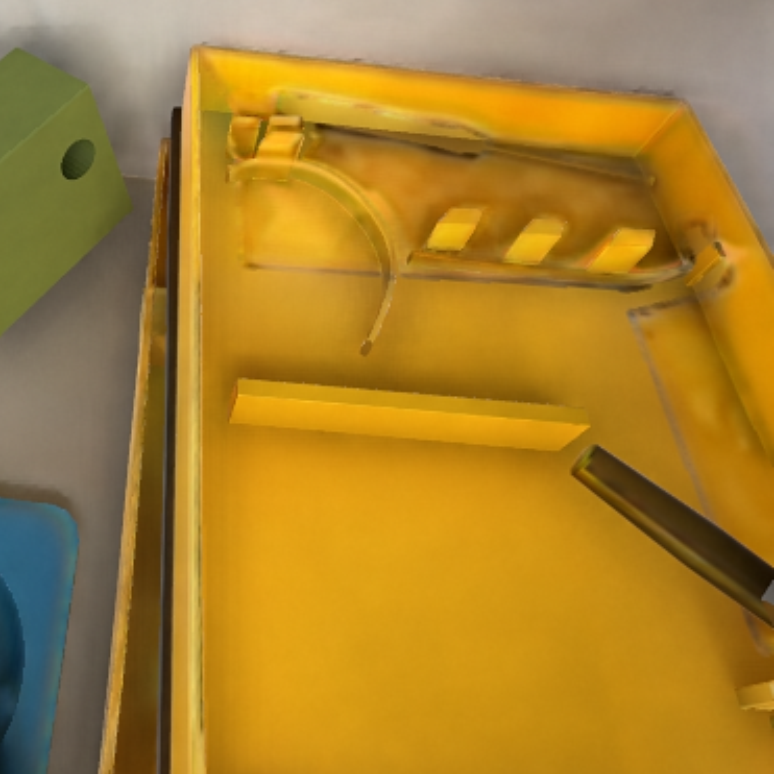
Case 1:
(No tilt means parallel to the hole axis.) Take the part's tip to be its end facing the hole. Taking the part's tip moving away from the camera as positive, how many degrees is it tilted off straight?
-13°
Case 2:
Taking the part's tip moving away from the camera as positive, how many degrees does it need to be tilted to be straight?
13°
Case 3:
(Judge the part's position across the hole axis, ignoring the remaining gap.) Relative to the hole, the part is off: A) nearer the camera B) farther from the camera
A
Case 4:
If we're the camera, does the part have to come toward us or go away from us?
away from us
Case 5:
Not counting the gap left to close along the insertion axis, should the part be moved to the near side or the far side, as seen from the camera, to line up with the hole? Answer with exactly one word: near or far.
far
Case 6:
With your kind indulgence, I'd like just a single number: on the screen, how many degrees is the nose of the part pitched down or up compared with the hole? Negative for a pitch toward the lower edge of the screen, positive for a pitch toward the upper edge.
+6°
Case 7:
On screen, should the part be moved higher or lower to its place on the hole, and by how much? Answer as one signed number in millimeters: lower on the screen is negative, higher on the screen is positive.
-1 mm
